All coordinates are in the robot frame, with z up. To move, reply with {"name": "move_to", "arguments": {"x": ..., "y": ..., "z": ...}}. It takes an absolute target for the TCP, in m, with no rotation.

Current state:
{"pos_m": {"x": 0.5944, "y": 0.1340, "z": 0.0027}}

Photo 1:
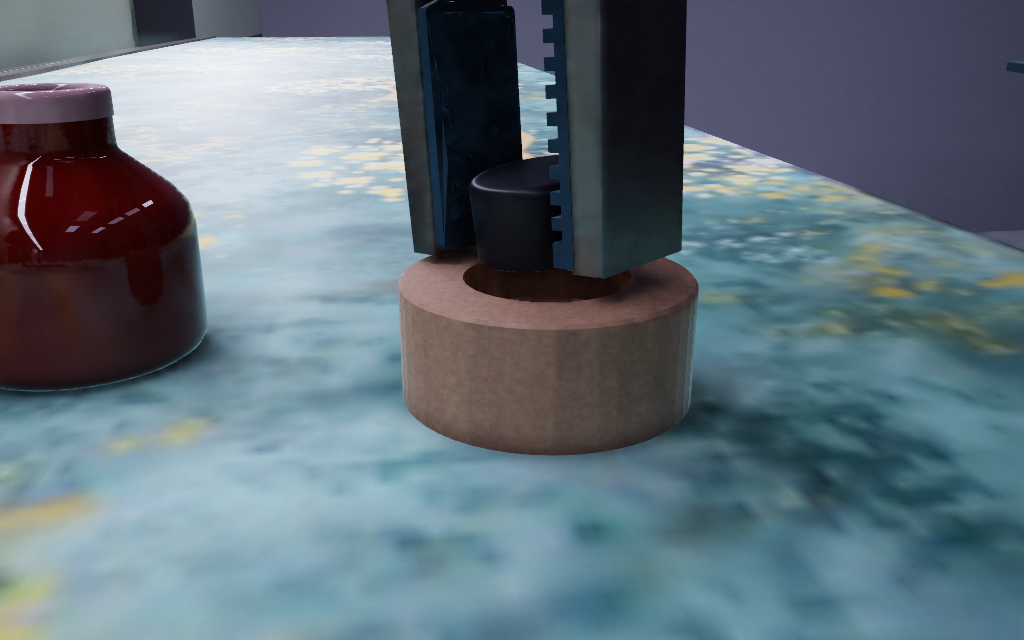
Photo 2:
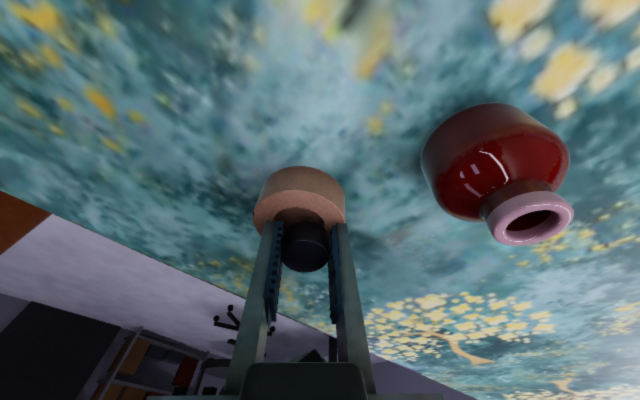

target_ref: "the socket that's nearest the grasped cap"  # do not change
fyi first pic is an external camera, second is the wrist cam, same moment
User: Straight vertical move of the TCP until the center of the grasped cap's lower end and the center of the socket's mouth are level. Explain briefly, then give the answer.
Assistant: Now at {"x": 0.5944, "y": 0.1340, "z": 0.0027}
Move by {"x": 0.0000, "y": 0.0000, "z": -0.0031}
x: 0.5944 + 0.0000 = 0.5944
y: 0.1340 + 0.0000 = 0.1340
z: 0.0027 - 0.0031 = -0.0004
So: {"name": "move_to", "arguments": {"x": 0.5944, "y": 0.1340, "z": -0.0004}}

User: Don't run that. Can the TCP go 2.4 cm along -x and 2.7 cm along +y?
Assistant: {"name": "move_to", "arguments": {"x": 0.5704, "y": 0.1610, "z": 0.0027}}
